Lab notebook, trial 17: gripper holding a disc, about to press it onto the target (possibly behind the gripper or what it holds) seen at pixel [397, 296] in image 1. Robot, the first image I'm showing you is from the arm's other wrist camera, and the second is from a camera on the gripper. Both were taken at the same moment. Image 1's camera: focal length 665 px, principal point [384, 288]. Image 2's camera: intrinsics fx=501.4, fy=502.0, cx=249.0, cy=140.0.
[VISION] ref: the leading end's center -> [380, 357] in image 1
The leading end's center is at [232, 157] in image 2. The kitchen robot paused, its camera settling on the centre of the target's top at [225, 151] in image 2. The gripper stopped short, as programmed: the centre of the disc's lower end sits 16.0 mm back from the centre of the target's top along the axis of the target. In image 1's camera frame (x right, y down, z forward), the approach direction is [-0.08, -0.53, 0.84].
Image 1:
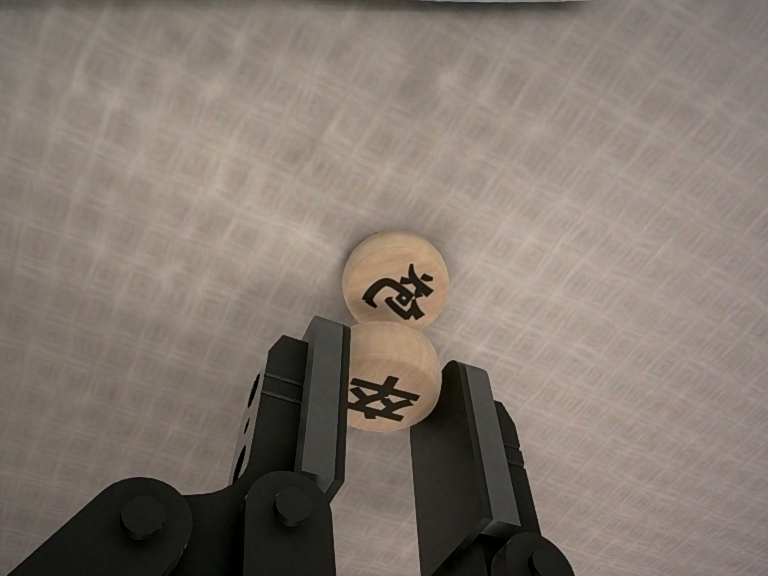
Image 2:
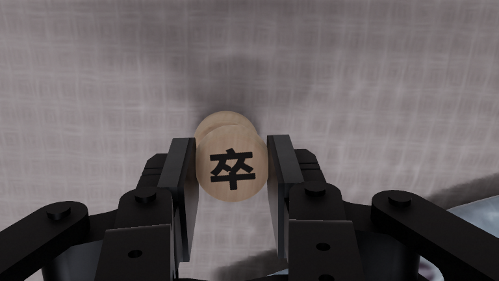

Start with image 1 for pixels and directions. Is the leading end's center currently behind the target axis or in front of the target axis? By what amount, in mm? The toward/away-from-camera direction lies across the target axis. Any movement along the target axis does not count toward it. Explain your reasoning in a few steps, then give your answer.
Image 1: leading end at [380, 357], target at [397, 296]
Image 2: leading end at [232, 157], target at [225, 151]
Let g be the gap along the axis, d the offset away from image 1's camera, and s the offset to the right in image 1
s ≈ -5.8 mm
In image 1 it looks 11.9 mm out along the axis: 0.55 g + 0.84 d + 0.03 s = 11.9
In image 2 it looks 2.1 mm out along the axis: 0.49 g - 0.7 d + 0.51 s = 2.1
Solving: g = 15.9 mm, d = 3.9 mm
=> 3.9 mm behind
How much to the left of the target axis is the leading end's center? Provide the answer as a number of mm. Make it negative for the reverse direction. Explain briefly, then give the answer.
Leading end at [380, 357], target at [397, 296]
Gap along the axis ≈ 16.0 mm
Pushed straight on, it lands at [375, 314]
Its miss has a component of 25.4 px to the left
Scale that way ≈ 4.41 px/mm
Offset = 25.4 / 4.41 = 5.8 mm
=> 5.8
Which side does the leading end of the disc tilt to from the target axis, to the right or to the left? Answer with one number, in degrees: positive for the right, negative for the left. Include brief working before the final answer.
Leading end at [380, 357]
10 mm back along its center line: [380, 395]
If it were straight, that would be at [384, 389]
The difference has a component of 5.5 px to the left
At about 5.1 px/mm, that's 5.5 / 5.1 = 1.1 mm
Its back end leans asin(1.1 / 10) = 6° that way, so its leading end points to the right
=> 6
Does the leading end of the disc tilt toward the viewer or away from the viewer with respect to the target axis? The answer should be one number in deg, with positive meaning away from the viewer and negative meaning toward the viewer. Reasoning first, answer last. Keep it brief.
If it were straight, the disc would be seen about 38° from end-on
It's seen about 47° from end-on
Its back end leans 47 - 38 = 9° away from the viewer, so its leading end points toward the viewer
=> -9
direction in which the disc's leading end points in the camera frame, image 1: [0.00, -0.66, 0.75]
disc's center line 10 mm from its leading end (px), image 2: [232, 168]
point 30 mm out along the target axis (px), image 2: [223, 198]
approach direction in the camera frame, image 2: [-0.02, -0.47, 0.88]
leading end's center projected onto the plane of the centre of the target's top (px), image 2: [232, 135]
